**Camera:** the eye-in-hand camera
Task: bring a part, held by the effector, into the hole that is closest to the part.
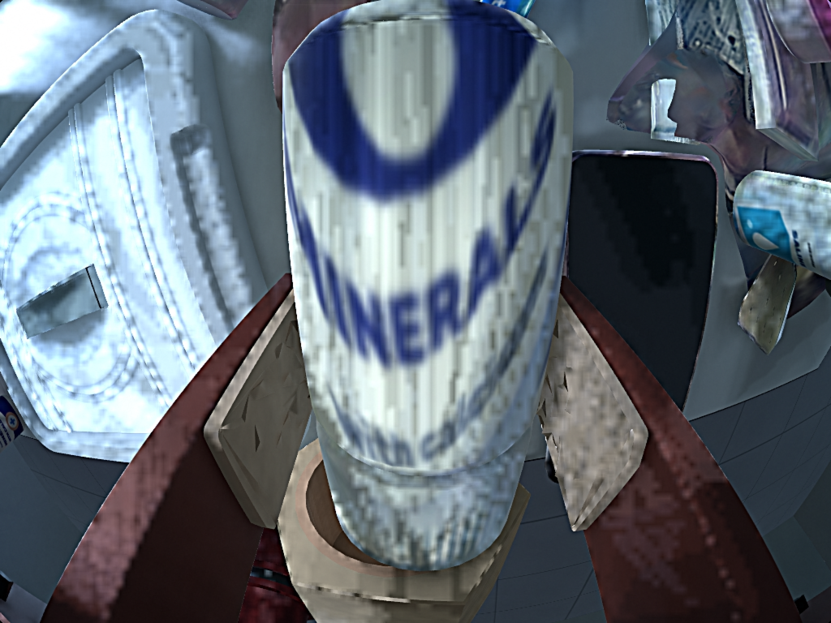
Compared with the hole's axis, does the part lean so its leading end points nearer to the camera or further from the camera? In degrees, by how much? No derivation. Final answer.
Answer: 0 degrees

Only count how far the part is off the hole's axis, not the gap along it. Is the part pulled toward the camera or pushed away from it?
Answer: pulled

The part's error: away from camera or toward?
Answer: Toward the camera.

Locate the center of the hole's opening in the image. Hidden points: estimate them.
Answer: x=393, y=489

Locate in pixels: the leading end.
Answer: x=422, y=499

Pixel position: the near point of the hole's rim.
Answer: x=391, y=566

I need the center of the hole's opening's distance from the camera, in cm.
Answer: 9.4 cm

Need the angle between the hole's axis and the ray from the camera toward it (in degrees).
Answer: 39 degrees

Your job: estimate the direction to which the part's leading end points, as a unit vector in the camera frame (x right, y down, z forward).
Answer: [0.00, 0.92, 0.39]

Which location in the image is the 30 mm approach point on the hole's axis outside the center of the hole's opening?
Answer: x=390, y=397

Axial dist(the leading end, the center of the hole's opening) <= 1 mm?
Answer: Yes

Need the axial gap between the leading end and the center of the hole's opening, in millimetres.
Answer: 0.4 mm

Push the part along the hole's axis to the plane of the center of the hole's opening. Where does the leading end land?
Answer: x=422, y=500

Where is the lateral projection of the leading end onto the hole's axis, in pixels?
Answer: x=393, y=488

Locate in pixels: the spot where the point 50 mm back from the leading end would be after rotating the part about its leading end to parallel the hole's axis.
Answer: x=429, y=311

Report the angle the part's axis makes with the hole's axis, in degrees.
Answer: 1 degree
